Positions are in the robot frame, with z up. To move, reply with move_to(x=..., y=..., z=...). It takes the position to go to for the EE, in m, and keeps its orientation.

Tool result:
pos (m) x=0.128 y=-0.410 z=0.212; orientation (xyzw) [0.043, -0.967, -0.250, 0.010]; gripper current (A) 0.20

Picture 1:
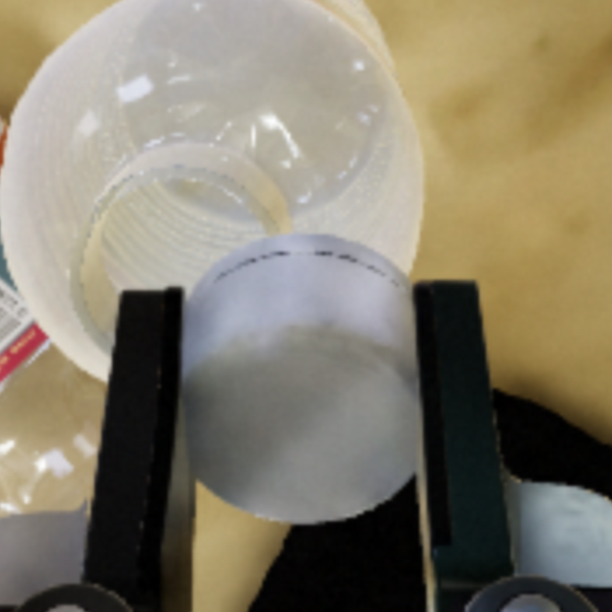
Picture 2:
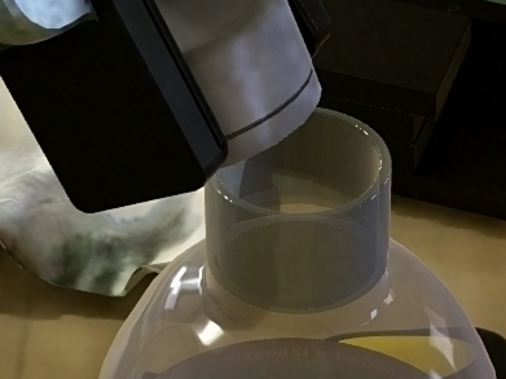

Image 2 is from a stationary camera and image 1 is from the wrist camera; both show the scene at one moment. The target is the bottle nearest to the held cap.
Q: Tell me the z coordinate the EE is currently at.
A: 0.212 m
